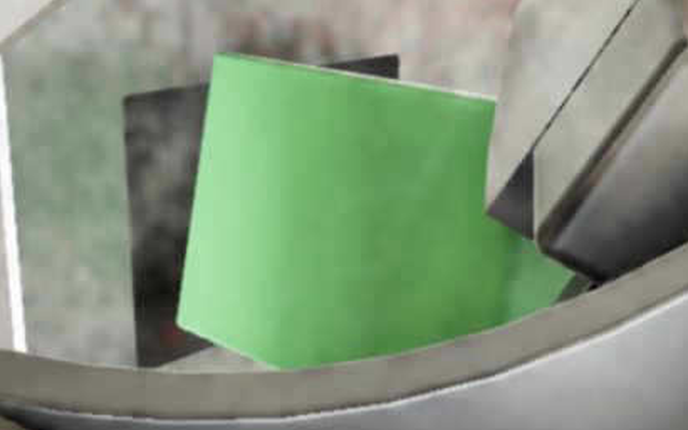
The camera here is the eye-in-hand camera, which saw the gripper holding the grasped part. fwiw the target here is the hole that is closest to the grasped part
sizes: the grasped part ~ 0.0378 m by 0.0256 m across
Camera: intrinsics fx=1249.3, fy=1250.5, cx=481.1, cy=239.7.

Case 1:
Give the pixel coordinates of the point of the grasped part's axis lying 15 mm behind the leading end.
(452, 228)

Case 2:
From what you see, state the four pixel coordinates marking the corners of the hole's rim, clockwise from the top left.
(121, 95), (399, 53), (398, 277), (137, 375)

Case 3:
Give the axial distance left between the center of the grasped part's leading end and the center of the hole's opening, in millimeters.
6 mm

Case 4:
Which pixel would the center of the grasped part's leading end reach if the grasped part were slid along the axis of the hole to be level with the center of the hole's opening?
(306, 190)

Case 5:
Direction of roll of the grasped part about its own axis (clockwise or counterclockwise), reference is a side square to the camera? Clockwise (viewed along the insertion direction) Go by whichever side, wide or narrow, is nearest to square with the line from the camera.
counterclockwise

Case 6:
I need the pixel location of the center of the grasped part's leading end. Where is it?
(347, 199)

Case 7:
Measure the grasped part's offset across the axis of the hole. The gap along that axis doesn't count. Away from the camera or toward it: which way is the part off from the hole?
away

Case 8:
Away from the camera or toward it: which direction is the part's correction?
Toward the camera.

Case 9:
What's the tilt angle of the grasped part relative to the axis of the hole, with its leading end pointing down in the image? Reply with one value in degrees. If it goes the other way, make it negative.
-2

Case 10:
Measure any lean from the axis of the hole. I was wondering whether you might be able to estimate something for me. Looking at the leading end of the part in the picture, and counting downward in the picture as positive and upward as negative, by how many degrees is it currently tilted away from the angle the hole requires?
-2°

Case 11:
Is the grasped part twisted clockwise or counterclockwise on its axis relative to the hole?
clockwise

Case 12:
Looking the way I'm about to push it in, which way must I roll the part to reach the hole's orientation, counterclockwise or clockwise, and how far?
Counterclockwise, 12°.

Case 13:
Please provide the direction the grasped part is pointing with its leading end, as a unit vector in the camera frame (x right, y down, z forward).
[-0.73, -0.21, 0.66]

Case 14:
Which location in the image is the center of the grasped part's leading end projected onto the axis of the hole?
(321, 209)

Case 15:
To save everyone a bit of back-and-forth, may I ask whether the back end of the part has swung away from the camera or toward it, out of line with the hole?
Toward

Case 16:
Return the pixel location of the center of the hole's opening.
(280, 199)
